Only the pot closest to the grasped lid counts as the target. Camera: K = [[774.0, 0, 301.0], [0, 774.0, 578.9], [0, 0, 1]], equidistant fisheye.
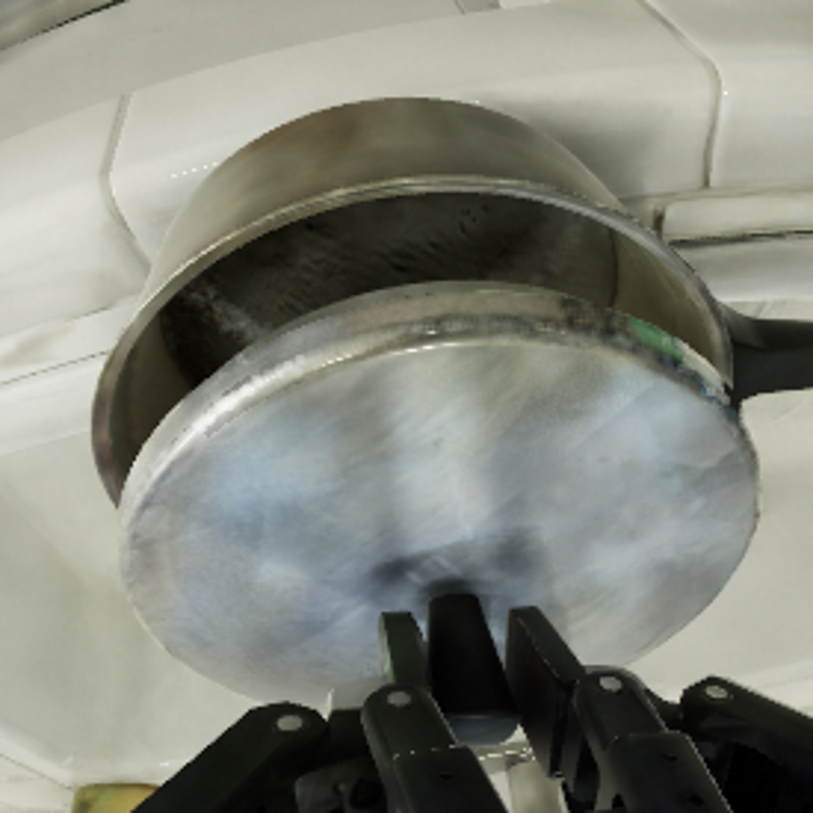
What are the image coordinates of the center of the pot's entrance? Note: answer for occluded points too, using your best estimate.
(422, 460)
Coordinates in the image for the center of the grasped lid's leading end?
(438, 512)
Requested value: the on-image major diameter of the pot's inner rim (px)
625
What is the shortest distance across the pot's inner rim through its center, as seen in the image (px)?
405
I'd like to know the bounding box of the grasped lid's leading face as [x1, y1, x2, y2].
[157, 279, 704, 647]
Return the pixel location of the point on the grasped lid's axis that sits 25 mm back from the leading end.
(452, 596)
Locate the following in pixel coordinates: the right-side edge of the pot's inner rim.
(717, 415)
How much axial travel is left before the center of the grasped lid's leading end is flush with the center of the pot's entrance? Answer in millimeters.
8.0 mm
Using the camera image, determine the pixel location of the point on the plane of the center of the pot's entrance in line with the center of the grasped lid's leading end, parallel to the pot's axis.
(434, 487)
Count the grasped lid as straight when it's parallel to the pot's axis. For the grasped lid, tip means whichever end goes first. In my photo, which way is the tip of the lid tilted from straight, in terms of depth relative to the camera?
Away from the camera
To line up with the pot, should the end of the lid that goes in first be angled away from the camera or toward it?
toward
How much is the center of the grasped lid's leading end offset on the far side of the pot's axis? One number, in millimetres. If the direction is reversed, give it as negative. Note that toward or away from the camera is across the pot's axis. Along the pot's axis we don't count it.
12.3
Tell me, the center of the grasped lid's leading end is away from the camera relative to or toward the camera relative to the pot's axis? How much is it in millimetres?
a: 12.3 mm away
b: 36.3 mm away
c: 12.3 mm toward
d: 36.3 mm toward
a
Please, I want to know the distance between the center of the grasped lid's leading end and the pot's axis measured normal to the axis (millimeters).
12.4
